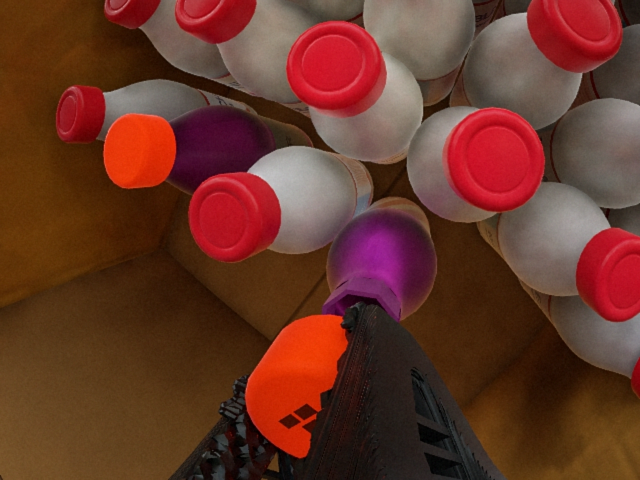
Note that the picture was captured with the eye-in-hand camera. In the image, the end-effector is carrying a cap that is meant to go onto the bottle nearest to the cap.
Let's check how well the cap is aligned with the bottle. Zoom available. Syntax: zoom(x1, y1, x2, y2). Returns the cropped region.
zoom(230, 220, 450, 440)
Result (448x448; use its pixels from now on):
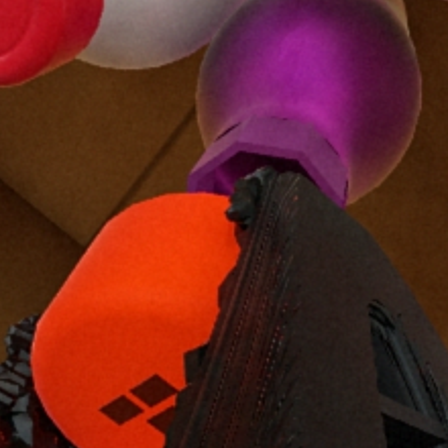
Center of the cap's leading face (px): [214, 312]
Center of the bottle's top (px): [260, 217]
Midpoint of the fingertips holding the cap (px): [203, 269]
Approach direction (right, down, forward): [0.29, -0.21, 0.94]
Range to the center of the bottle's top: 9.9 cm
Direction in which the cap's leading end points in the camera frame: [0.28, -0.29, 0.91]

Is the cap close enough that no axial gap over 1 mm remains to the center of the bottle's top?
No

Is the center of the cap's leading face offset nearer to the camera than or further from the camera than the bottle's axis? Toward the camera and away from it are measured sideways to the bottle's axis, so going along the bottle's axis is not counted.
Nearer

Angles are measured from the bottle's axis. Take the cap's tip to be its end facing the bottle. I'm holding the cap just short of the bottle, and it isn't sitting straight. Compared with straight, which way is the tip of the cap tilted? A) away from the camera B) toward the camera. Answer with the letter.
B

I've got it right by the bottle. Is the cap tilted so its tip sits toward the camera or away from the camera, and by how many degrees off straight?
Tip toward the camera, 4.7°
